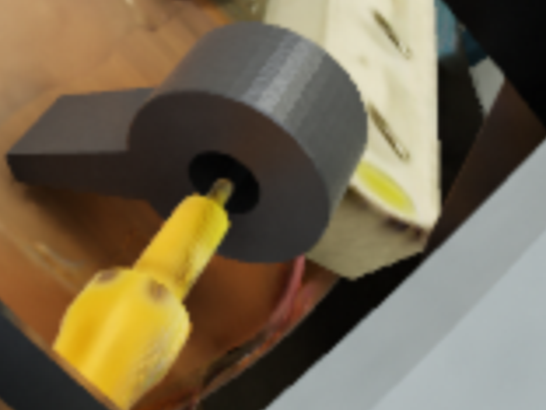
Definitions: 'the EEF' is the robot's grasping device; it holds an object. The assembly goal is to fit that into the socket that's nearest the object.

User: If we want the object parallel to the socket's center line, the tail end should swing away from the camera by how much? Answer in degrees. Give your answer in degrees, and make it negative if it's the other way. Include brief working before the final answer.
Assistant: Leading end at (224, 186)
50 mm back along its center line: (117, 347)
If it were straight, that would be at (111, 355)
The difference has a component of 9.4 px toward the camera
At about 2.56 px/mm, that's 9.4 / 2.56 = 3.7 mm
Its tail end leans asin(3.7 / 50) = 4° that way, so its leading end points away from the camera
=> +4

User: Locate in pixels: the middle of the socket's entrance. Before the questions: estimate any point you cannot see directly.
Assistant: (223, 183)

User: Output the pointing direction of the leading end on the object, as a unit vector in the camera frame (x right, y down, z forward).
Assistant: [0.46, -0.58, 0.67]

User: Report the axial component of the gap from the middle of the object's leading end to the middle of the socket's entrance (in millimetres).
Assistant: 0.3

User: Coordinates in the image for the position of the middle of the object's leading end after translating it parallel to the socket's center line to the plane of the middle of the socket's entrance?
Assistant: (225, 185)
